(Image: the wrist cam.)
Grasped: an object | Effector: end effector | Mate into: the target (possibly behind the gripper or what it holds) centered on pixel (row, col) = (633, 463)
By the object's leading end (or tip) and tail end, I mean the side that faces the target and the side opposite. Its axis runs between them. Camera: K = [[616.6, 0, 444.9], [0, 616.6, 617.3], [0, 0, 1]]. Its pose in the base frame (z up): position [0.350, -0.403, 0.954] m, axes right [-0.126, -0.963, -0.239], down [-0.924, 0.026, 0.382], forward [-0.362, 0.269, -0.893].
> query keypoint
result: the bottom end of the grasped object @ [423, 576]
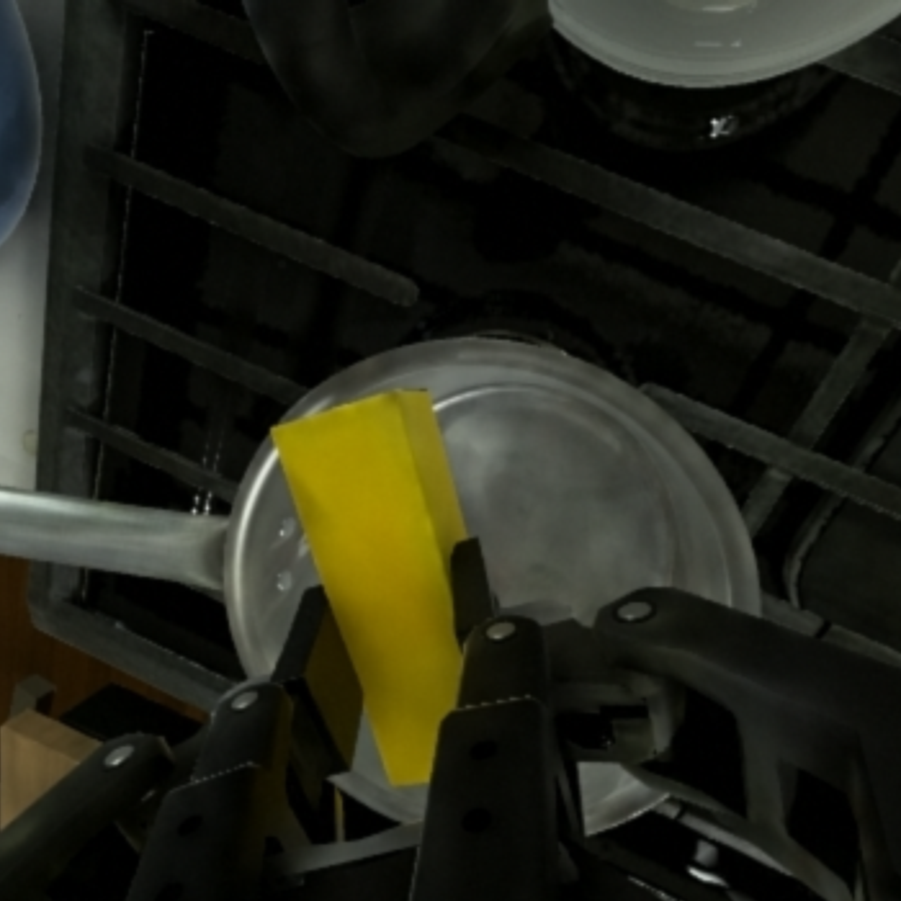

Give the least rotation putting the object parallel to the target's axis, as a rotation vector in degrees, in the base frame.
[-2, -2, 0]

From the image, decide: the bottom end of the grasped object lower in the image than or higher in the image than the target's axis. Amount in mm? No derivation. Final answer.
higher, 25.4 mm

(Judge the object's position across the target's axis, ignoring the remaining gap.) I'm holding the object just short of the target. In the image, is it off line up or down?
up

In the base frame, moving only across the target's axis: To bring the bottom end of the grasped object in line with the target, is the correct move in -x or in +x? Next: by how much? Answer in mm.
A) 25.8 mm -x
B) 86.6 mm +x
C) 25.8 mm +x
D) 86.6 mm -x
A

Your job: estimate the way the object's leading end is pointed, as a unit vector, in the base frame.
[-0.04, 0.04, -1.00]

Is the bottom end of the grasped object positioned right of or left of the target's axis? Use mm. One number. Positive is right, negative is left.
-4.8

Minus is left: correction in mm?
4.8 mm

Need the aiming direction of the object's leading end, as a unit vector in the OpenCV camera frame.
[0.21, -0.34, 0.92]

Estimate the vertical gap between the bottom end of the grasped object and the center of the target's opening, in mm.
24.6 mm

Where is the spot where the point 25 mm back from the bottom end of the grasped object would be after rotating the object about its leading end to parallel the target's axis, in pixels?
[390, 615]

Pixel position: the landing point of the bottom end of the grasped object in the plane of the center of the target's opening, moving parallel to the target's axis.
[447, 547]
